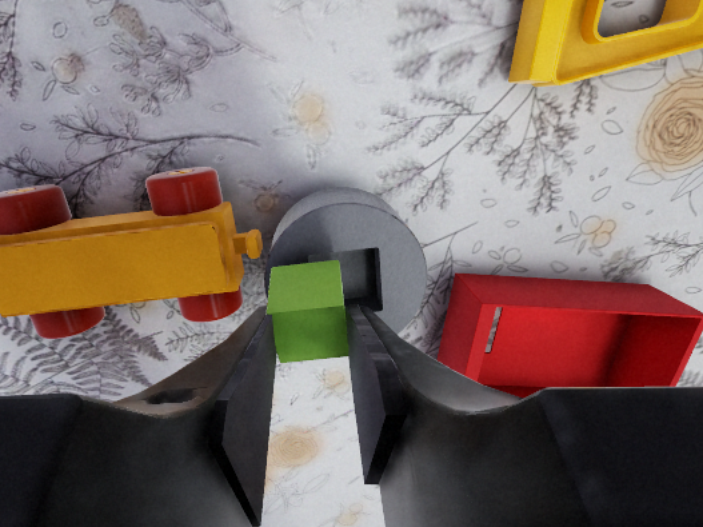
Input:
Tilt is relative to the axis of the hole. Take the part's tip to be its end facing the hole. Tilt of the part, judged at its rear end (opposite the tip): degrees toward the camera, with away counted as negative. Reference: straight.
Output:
-16°

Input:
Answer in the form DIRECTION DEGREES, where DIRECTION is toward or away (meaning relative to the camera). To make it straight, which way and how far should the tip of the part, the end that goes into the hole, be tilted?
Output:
away 16

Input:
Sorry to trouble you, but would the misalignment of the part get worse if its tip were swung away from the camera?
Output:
No

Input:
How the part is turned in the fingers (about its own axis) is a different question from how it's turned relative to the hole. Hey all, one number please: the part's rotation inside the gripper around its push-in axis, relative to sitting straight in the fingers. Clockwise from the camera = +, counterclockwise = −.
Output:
-7°

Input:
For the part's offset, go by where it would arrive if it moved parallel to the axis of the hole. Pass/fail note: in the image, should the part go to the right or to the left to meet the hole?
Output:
To the right

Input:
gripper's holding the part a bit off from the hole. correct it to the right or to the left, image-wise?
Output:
to the right

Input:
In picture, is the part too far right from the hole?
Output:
No

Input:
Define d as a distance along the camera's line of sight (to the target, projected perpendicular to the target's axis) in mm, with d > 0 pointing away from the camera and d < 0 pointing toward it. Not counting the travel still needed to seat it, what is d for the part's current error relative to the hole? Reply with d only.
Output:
-1.6

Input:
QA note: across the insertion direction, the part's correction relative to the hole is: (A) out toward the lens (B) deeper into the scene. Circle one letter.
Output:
B

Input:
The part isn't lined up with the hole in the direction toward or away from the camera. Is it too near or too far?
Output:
Too near
